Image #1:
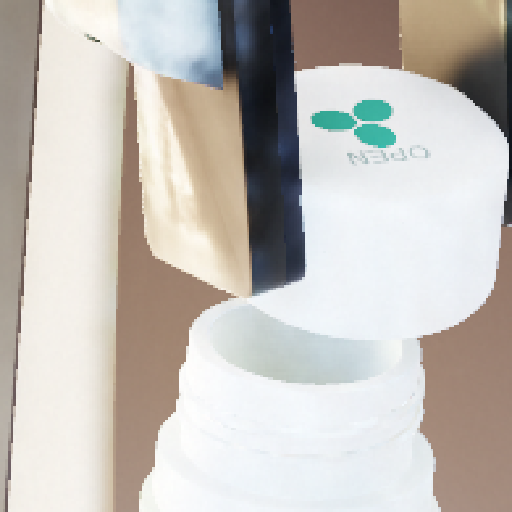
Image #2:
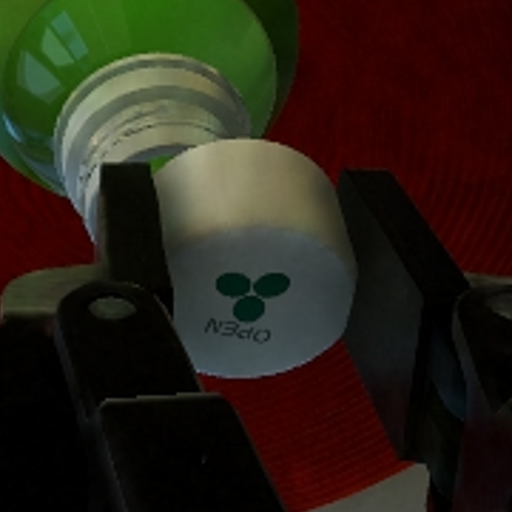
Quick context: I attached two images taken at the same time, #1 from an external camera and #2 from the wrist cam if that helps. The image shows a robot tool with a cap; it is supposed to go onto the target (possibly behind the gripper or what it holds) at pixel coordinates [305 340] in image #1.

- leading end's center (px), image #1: (356,269)
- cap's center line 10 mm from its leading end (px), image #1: (365,190)
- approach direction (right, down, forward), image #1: [-0.10, 0.91, 0.41]
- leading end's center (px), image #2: (233,217)
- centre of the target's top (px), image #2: (171,215)
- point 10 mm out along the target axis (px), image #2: (181,255)
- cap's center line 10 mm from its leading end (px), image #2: (242,265)
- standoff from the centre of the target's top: 5.5 mm
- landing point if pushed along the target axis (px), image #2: (226,196)
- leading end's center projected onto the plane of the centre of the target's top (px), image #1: (351,315)
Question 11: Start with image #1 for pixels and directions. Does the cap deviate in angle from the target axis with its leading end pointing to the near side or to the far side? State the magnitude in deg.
7° to the far side
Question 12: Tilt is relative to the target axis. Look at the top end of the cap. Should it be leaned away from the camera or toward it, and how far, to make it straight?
Away from the camera, 7 degrees
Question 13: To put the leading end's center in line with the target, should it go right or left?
left
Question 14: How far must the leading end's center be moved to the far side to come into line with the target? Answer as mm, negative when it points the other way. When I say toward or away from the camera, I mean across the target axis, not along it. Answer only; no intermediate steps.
-7.4
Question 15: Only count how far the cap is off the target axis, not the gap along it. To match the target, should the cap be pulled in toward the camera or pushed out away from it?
Pulled in
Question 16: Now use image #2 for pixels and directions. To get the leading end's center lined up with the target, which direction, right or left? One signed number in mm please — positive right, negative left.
-8.7
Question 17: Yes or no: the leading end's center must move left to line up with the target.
yes
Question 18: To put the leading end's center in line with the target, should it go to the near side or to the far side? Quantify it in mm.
0.5 mm to the far side
